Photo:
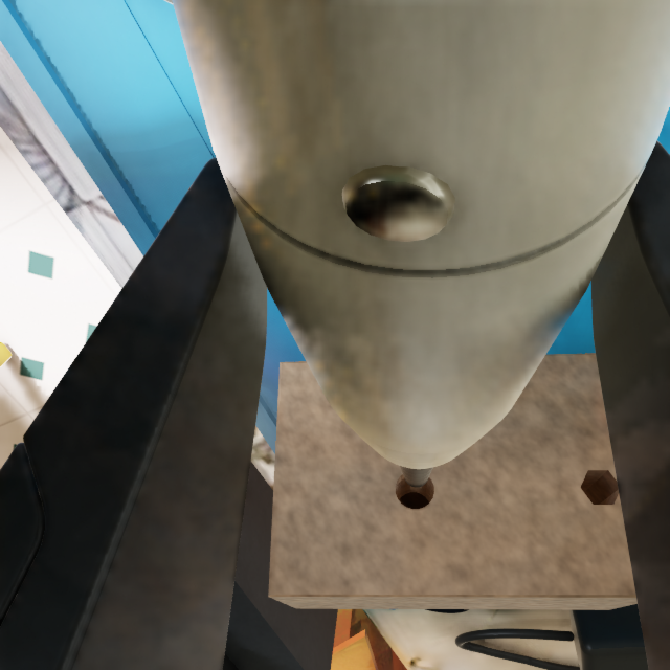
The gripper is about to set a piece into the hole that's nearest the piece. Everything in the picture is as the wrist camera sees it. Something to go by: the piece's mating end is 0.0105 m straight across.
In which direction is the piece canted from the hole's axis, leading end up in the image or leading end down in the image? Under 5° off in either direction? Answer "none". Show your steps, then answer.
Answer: Leading end at [416, 475]
50 mm back along its center line: [418, 413]
If it were straight, that would be at [419, 411]
The difference has a component of 1.8 px down in the image
At about 4.99 px/mm, that's 1.8 / 4.99 = 0.4 mm
Its tail end leans asin(0.4 / 50) = 0° that way
Final answer: none
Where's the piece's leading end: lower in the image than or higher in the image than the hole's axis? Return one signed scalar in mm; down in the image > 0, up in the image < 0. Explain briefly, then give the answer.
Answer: Leading end at [416, 475], hole at [414, 489]
Gap along the axis ≈ 26.5 mm
Pushed straight in, it lands at [415, 496]
Its miss has a component of 7.5 px down in the image
Scale that way ≈ 3.42 px/mm
Offset = 7.5 / 3.42 = 2.2 mm
Final answer: 2.2
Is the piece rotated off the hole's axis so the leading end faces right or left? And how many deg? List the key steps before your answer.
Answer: Leading end at [416, 475]
50 mm back along its center line: [418, 413]
If it were straight, that would be at [419, 411]
The difference has a component of 2.0 px left
At about 5.27 px/mm, that's 2.0 / 5.27 = 0.4 mm
Its tail end leans asin(0.4 / 50) = 0° that way
Final answer: 0°
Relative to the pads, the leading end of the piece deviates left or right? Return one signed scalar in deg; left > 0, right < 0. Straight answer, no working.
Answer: 1
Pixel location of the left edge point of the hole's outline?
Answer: [395, 489]
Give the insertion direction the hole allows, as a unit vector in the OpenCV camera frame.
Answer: [0.09, 0.43, 0.90]
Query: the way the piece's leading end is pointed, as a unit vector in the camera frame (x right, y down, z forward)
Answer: [0.10, 0.42, 0.90]
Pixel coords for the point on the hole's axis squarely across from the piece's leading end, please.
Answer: [415, 466]
